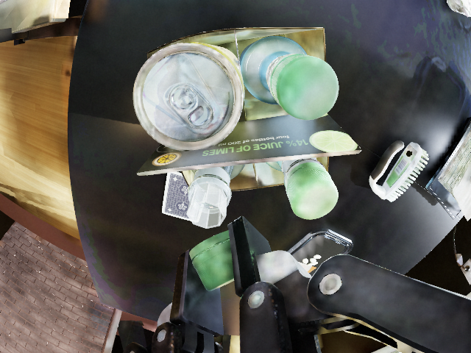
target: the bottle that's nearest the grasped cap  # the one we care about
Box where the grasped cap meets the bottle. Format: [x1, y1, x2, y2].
[140, 180, 280, 320]
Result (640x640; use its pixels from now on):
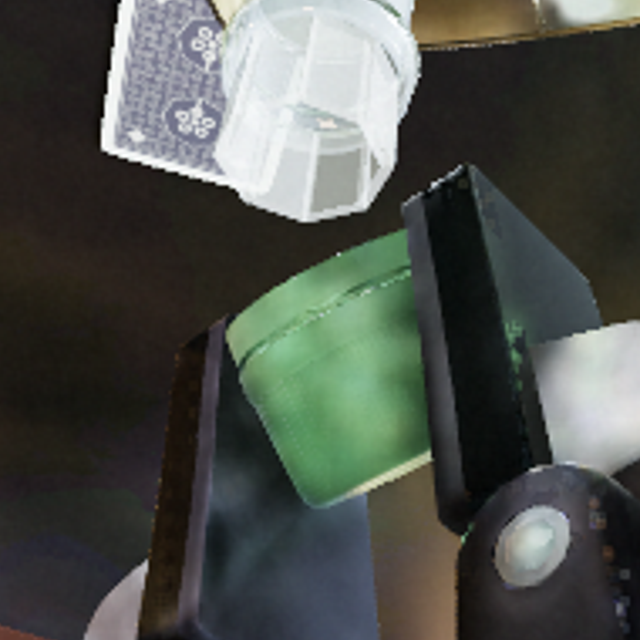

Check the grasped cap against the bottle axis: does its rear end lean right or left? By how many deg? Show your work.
Leading end at (342, 287)
10 mm back along its center line: (388, 377)
If it were straight, that would be at (334, 371)
The difference has a component of 56.7 px right
At about 10.74 px/mm, that's 56.7 / 10.74 = 5.3 mm
Its rear end leans asin(5.3 / 10) = 32° that way, so its leading end points left
Final answer: Right, 32°

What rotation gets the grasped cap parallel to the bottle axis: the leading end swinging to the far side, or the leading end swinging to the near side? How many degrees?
Far side, 21°

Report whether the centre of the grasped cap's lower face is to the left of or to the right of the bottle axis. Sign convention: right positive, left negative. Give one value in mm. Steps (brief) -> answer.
Leading end at (342, 287), bottle at (302, 161)
Gap along the axis ≈ 19.5 mm
Pushed straight on, it lands at (355, 151)
Its miss has a component of 51.3 px right
Scale that way ≈ 8.83 px/mm
Offset = 51.3 / 8.83 = 5.8 mm
Final answer: +5.8

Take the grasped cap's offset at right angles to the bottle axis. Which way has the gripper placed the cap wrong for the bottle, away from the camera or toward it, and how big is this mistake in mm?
Toward the camera, 2.7 mm.

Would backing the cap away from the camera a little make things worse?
No
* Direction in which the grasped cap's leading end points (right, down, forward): [-0.46, -0.77, 0.44]
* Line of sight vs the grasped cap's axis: 77°
